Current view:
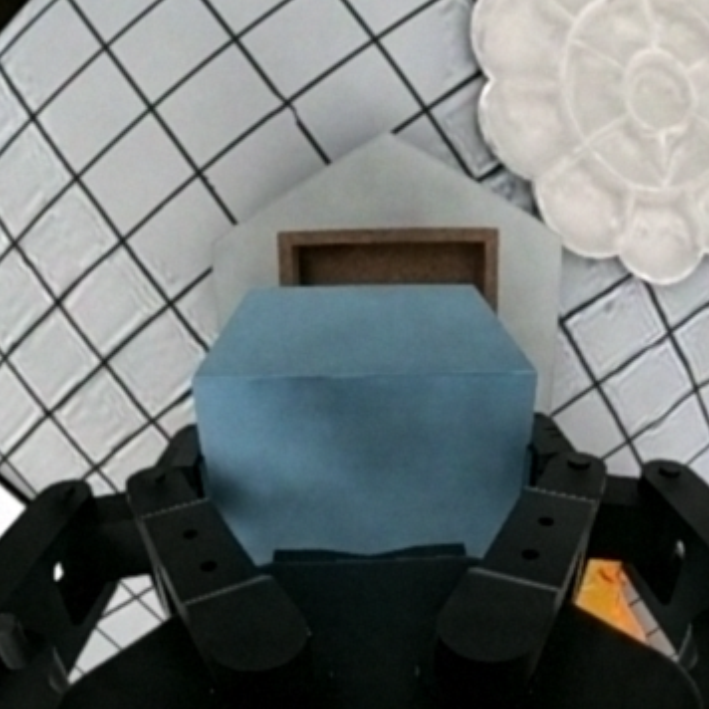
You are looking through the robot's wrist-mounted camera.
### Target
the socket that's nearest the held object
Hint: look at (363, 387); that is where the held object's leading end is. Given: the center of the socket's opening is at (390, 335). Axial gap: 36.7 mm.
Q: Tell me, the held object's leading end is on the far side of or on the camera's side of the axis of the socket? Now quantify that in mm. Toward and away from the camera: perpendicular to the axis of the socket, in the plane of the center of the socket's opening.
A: 7 mm to the far side
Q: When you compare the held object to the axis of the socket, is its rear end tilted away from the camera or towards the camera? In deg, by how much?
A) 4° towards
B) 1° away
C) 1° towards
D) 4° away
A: D
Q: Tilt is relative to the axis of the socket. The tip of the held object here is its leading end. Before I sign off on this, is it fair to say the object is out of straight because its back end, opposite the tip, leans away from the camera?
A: Yes
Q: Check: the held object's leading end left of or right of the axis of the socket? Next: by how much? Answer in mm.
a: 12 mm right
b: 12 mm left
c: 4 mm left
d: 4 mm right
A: b
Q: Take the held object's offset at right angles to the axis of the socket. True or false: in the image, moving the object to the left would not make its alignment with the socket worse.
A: False
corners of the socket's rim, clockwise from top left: (290, 244), (486, 241), (480, 419), (301, 424)
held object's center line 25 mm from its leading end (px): (364, 423)
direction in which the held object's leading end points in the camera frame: [-0.03, -0.40, 0.91]
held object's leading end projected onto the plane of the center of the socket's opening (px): (362, 355)
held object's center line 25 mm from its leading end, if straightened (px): (363, 417)
